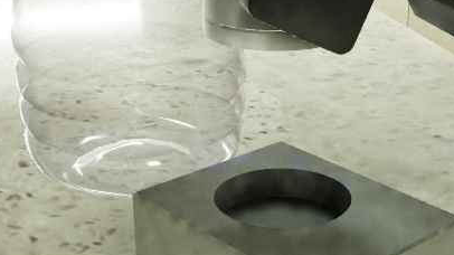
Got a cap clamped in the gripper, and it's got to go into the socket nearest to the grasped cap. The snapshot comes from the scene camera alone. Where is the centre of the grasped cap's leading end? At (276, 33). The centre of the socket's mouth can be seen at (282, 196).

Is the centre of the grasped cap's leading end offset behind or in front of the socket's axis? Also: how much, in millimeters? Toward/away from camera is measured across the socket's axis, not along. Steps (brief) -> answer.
Lower end at (276, 33), socket at (282, 196)
Gap along the axis ≈ 35.8 mm
Pushed straight in, it lands at (274, 198)
Its miss has a component of 2.5 px toward the viewer
Scale that way ≈ 2.11 px/mm
Offset = 2.5 / 2.11 = 1.2 mm
=> 1.2 mm in front
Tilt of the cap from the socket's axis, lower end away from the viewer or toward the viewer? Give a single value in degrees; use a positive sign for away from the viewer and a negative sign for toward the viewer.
0
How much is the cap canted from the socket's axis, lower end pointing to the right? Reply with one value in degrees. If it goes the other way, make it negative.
0
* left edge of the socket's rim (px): (213, 195)
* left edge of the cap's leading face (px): (203, 31)
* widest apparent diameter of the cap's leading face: 146 px
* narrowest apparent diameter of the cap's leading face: 40 px
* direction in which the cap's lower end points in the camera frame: [-0.02, 0.91, 0.42]
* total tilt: 0 deg
